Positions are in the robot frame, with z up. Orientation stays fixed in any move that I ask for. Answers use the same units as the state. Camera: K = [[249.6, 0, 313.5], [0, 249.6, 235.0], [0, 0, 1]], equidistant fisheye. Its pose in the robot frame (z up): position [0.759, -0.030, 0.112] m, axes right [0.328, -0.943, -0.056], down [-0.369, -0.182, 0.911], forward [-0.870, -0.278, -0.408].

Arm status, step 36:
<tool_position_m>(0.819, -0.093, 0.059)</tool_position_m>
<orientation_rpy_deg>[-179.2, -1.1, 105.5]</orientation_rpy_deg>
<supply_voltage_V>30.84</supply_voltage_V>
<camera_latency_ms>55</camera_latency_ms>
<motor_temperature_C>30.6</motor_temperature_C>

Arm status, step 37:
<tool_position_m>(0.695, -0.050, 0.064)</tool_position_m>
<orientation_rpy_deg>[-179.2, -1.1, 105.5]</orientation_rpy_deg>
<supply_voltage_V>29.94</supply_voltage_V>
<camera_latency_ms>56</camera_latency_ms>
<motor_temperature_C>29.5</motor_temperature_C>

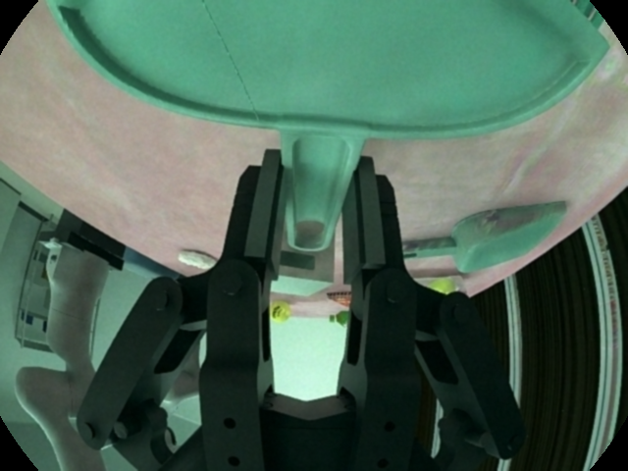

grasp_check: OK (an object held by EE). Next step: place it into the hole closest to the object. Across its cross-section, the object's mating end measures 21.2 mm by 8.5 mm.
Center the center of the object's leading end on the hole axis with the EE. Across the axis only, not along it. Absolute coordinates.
(0.695, -0.050, 0.067)

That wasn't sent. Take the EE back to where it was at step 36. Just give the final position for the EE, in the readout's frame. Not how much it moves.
(0.819, -0.093, 0.059)

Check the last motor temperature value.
29.5 C
